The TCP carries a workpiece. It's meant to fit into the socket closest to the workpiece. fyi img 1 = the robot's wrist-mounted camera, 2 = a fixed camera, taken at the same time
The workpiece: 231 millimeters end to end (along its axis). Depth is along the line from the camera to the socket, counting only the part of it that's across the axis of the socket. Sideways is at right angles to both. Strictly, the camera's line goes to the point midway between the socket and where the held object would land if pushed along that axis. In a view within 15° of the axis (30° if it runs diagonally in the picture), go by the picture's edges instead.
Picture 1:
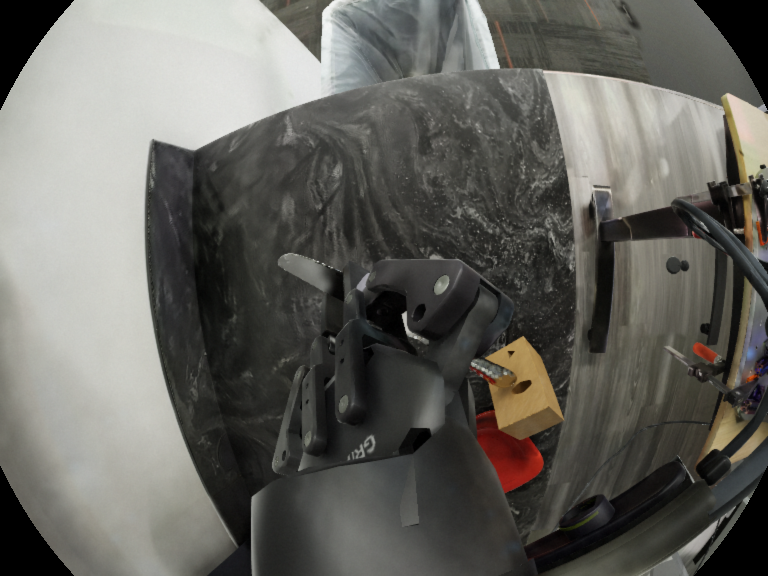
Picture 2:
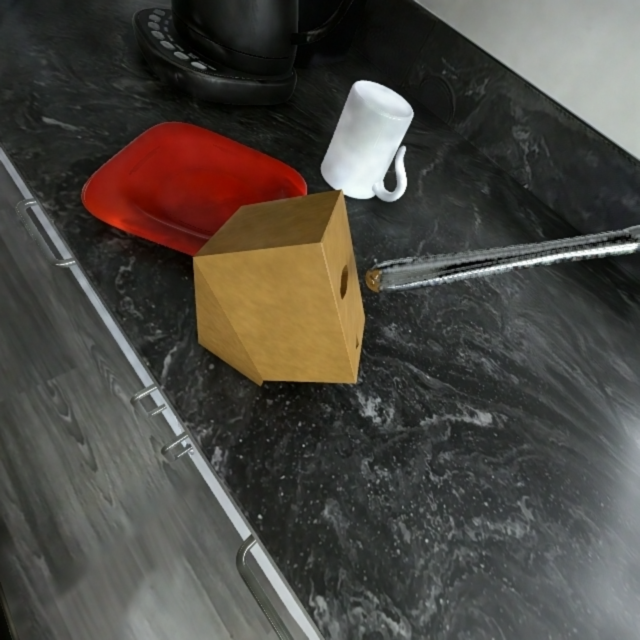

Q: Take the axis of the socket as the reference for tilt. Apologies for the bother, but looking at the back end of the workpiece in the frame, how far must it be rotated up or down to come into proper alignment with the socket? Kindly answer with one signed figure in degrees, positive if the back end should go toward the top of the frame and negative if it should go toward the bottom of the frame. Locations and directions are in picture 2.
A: -5°
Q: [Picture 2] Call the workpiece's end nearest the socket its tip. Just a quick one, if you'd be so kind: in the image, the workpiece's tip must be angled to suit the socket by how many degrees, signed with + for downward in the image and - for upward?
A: -5°
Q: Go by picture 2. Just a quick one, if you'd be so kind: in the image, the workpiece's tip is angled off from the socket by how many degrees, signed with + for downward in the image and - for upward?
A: +5°
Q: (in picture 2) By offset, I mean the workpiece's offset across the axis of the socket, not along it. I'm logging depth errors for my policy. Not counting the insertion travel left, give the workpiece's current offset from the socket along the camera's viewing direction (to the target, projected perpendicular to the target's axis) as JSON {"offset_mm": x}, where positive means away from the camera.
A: {"offset_mm": 7}
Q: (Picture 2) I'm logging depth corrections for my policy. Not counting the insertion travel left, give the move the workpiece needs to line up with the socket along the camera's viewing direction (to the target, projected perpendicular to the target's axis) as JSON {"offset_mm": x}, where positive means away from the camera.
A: {"offset_mm": -7}
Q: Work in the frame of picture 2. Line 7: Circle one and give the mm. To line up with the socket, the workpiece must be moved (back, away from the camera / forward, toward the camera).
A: Forward, toward the camera, 7 mm
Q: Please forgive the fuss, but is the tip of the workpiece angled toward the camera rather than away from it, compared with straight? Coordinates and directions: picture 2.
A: Yes
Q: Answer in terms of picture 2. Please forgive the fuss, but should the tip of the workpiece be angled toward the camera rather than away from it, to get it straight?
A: No
